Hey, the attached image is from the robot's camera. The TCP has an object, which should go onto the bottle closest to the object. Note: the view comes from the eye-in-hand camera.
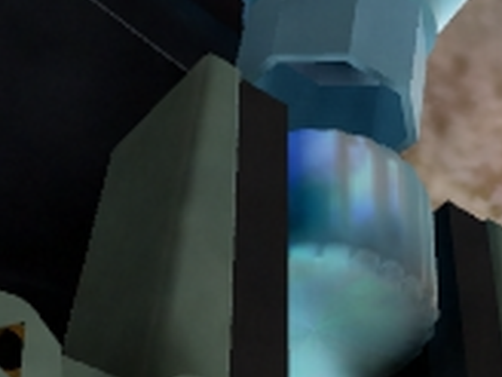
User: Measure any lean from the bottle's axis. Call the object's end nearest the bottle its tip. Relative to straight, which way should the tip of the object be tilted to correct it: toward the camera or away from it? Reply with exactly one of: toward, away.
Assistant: toward
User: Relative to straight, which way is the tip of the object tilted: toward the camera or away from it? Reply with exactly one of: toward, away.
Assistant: away
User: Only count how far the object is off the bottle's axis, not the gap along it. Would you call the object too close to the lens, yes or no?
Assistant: No
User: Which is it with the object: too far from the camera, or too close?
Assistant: Too far from the camera, 4.3 mm.
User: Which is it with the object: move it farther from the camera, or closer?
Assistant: Move it closer to the camera, 4.3 mm.
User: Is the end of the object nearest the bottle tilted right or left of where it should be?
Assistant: left
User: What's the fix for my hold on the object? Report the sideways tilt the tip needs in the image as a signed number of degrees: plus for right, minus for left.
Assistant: 7°
